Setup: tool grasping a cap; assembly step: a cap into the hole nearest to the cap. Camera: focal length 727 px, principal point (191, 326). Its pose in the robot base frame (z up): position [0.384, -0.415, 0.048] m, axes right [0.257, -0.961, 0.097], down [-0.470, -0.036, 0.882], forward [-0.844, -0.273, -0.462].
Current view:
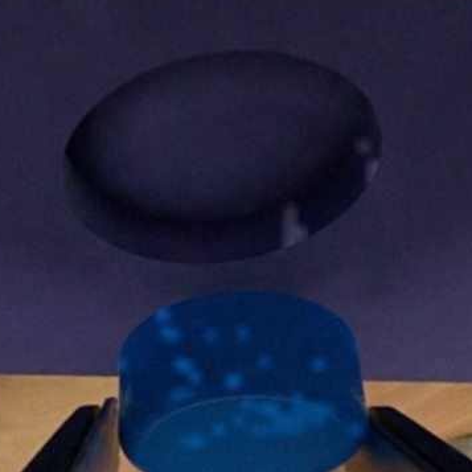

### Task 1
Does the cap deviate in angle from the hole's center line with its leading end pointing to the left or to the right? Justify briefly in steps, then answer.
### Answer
Leading end at (237, 364)
10 mm back along its center line: (242, 433)
If it were straight, that would be at (247, 438)
The difference has a component of 4.5 px to the left
At about 8.27 px/mm, that's 4.5 / 8.27 = 0.5 mm
Its tail end leans asin(0.5 / 10) = 3° that way, so its leading end points to the right
Final answer: right
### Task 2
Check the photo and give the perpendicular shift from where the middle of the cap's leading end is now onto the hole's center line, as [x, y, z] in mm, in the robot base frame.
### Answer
[18.2, 5.9, 0.0]
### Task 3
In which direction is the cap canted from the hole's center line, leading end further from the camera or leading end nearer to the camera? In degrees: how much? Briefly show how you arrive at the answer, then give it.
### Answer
If it were straight, the cap would be seen about 66° from end-on
It's seen about 57° from end-on
Its tail end leans 66 - 57 = 9° nearer to the camera, so its leading end points further from the camera
Final answer: further, 9 degrees
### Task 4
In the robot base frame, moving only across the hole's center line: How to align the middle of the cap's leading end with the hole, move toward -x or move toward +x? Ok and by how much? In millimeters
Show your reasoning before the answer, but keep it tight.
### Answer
Move to the right ≈ 1.3 mm, along [0.37, -0.93, 0.00]
Move further from the camera ≈ -19.0 mm, along [-0.93, -0.37, 0.00]
x: 1.3 × 0.37 + -19.0 × -0.93 = 18.2 mm
Final answer: +x, 18.2 mm
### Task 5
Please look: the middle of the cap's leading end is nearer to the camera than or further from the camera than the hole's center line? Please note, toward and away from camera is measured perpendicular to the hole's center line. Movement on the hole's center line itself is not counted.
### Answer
further
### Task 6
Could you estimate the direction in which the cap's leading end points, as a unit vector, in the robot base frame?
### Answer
[-0.12, -0.11, -0.99]
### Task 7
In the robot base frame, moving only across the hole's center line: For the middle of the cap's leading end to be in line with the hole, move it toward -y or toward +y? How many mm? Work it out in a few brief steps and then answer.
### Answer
Move to the right ≈ 1.3 mm, along [0.37, -0.93, 0.00]
Move further from the camera ≈ -19.0 mm, along [-0.93, -0.37, 0.00]
y: 1.3 × -0.93 + -19.0 × -0.37 = 5.8 mm
Final answer: +y, 5.8 mm
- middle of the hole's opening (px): (221, 177)
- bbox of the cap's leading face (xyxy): [118, 290, 356, 420]
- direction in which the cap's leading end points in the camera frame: [-0.02, -0.81, 0.59]
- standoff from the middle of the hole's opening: 14.9 mm
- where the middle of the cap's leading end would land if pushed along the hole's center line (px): (223, 266)
